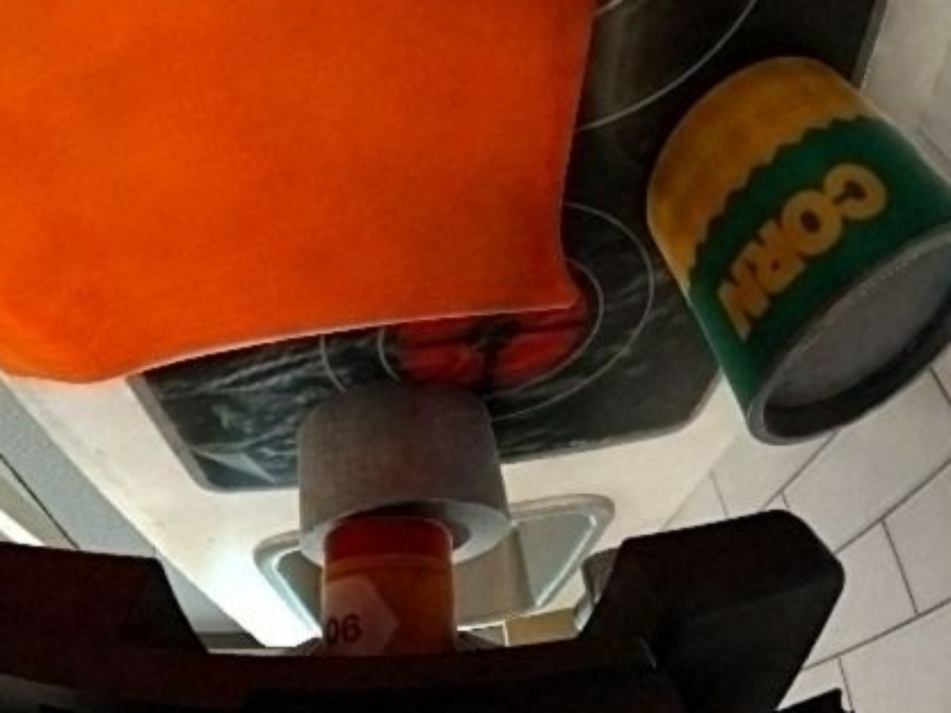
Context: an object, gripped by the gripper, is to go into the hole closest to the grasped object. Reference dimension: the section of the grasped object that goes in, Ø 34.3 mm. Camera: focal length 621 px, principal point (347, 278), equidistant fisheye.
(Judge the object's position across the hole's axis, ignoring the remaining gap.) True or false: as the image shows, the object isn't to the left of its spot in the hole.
False
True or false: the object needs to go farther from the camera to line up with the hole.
True
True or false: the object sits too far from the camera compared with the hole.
False
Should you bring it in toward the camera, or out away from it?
Out away from it
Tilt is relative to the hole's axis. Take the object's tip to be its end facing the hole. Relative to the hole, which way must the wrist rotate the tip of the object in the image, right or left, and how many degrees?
Left, 4 degrees
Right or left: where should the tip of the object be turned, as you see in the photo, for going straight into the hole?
left
